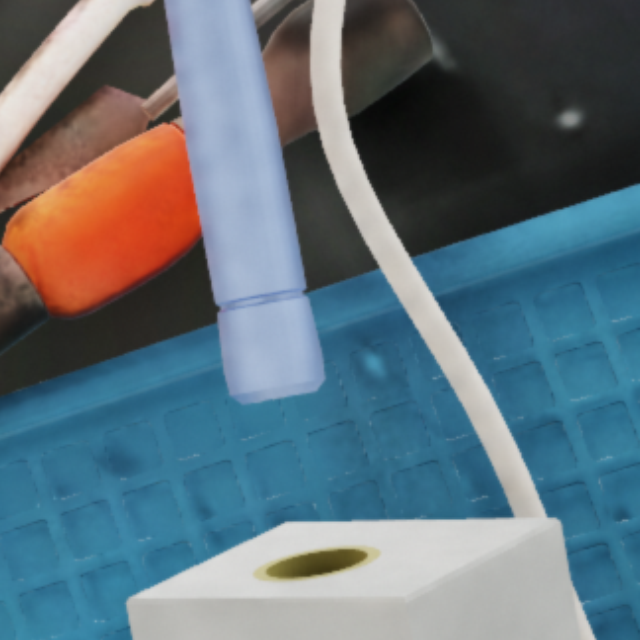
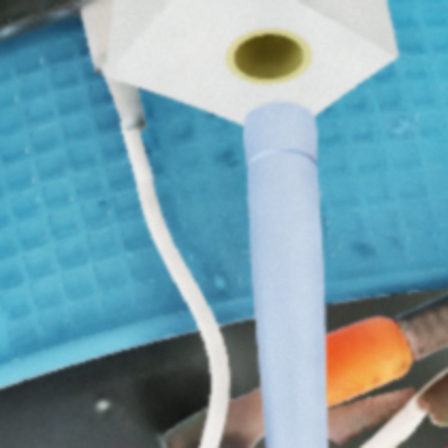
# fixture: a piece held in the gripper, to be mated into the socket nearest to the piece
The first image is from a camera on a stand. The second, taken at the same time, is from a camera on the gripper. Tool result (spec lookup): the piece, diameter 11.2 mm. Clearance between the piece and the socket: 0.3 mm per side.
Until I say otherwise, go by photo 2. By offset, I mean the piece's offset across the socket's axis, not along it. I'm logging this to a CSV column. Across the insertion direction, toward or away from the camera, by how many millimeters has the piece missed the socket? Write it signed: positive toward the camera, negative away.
3.2
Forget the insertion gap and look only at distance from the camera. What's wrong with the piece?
Too close to the camera.
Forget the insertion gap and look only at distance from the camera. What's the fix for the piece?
Move it away from the camera.
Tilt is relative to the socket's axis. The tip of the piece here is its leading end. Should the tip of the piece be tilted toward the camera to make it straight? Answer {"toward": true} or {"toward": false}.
{"toward": false}
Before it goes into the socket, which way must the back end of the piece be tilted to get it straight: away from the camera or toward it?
The back end must be tilted 11° toward the camera.
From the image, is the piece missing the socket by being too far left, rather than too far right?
No
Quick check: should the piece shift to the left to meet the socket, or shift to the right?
It should shift to the left.
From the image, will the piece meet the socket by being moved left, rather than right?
Yes
